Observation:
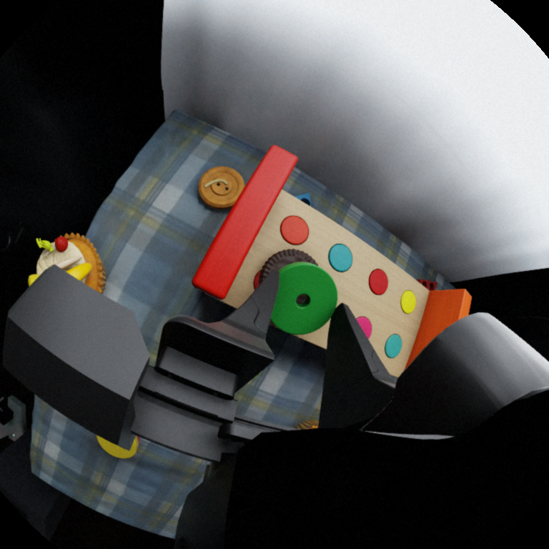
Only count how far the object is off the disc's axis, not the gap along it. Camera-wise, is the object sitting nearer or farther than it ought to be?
nearer

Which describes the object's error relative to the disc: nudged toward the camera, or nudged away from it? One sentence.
It's nudged toward the camera.

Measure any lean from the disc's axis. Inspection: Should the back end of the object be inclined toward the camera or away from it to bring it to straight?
The back end should be inclined 9° away from the camera.

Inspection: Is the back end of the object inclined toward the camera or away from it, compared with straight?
The back end is inclined 9° toward the camera.

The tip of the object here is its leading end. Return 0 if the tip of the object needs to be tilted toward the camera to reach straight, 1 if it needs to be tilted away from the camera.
0

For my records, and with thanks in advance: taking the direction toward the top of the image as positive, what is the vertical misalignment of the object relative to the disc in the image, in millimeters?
-10 mm

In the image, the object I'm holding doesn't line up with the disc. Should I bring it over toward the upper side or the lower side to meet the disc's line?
upper

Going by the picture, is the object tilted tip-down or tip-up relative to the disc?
tip-up

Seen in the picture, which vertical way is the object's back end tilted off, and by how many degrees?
Down, 16°
